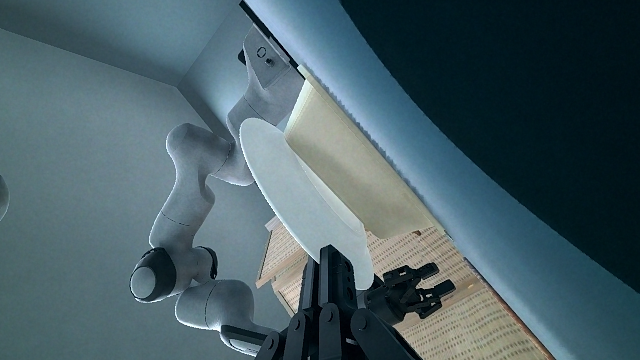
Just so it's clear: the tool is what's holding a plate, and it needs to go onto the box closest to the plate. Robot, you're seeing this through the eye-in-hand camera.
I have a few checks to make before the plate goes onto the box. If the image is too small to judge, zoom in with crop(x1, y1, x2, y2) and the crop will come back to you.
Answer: crop(260, 120, 430, 290)
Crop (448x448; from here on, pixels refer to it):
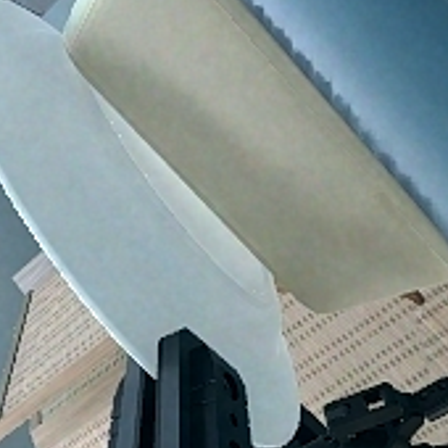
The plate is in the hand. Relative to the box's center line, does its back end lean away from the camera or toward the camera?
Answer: toward
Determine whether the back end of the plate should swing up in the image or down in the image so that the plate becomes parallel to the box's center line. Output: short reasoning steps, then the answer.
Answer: Leading end at [183, 168]
20 mm back along its center line: [146, 196]
If it were straight, that would be at [149, 197]
The difference has a component of 3.0 px up in the image
At about 2.36 px/mm, that's 3.0 / 2.36 = 1.3 mm
Its back end leans asin(1.3 / 20) = 4° that way, so its leading end points down in the image
Answer: down
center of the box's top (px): [196, 161]
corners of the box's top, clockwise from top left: [53, 50], [99, 30], [287, 232], [317, 325]
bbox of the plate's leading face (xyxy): [78, 44, 277, 306]
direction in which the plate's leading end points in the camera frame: [0.78, -0.59, -0.21]
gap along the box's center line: 6.1 mm
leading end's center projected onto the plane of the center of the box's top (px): [194, 158]
